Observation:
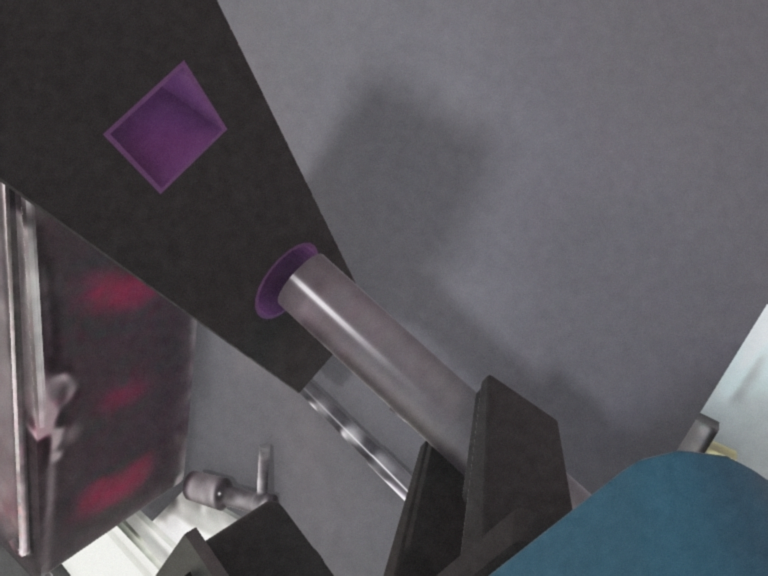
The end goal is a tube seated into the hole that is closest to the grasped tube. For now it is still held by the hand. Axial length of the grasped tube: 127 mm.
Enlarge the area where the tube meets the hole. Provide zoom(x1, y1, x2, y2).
zoom(220, 140, 530, 450)
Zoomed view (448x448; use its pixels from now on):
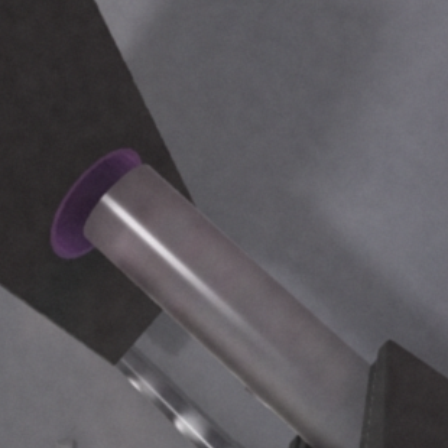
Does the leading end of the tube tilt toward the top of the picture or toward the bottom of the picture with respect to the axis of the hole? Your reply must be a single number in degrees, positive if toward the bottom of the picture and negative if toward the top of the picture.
-4
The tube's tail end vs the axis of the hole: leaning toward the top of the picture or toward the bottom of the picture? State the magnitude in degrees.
4 degrees down
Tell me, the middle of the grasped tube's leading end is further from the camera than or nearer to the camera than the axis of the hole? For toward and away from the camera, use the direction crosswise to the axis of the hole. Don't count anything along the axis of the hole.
Nearer
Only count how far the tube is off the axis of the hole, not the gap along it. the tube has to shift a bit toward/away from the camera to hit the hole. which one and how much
away, 2.6 mm
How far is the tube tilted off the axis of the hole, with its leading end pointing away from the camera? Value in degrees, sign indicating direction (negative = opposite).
-11
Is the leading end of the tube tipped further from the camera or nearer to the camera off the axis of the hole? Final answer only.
Nearer
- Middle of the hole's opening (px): (98, 204)
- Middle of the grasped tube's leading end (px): (112, 197)
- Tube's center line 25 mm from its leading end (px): (198, 275)
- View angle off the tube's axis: 73 degrees
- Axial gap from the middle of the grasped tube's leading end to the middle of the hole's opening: 2.7 mm
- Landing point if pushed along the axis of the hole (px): (103, 189)
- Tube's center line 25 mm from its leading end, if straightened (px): (199, 265)
